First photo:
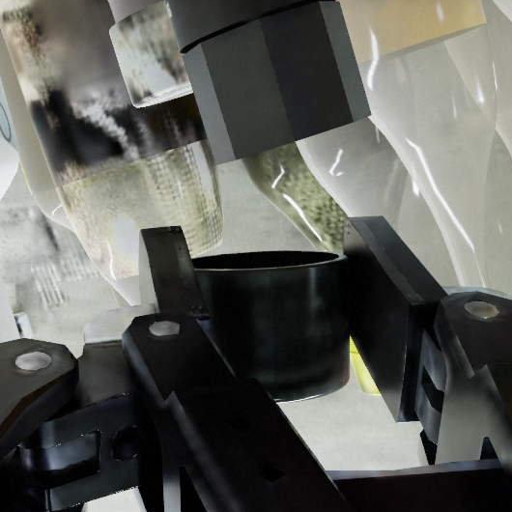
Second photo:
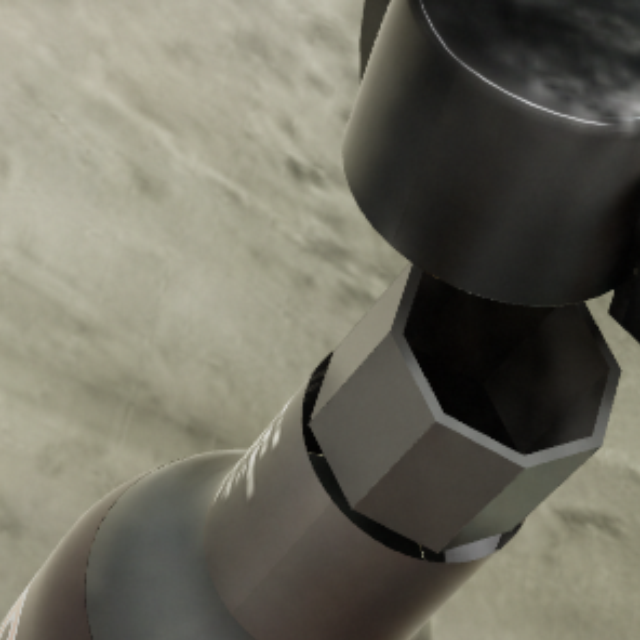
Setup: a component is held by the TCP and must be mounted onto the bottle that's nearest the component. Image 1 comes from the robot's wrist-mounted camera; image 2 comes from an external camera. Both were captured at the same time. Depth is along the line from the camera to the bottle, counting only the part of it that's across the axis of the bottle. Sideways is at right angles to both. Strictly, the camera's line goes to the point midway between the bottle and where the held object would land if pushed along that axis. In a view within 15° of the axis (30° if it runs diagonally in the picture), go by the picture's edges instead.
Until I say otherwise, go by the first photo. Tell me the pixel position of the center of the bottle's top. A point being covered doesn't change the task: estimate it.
x=292, y=140
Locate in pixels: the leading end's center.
x=257, y=258
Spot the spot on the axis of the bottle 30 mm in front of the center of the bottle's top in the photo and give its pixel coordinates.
x=338, y=297
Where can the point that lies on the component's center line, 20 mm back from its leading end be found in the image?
x=262, y=362
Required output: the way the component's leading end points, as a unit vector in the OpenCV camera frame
[-0.07, -0.99, -0.13]
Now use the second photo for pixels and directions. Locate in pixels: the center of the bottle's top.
x=508, y=350
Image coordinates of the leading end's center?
x=497, y=187
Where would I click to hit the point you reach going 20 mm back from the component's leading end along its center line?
x=560, y=39
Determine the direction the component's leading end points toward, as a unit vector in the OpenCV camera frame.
[-0.30, 0.62, 0.73]
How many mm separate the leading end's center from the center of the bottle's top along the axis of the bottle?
19 mm
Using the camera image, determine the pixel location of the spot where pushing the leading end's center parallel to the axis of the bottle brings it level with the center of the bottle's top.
x=413, y=284
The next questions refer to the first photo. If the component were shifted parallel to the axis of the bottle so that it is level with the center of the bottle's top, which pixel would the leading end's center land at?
x=227, y=161
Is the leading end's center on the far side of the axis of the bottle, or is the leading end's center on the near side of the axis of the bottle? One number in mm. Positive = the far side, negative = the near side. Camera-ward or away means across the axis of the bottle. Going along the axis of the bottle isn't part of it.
3
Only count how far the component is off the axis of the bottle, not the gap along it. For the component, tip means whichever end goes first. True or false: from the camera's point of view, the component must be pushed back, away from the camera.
False
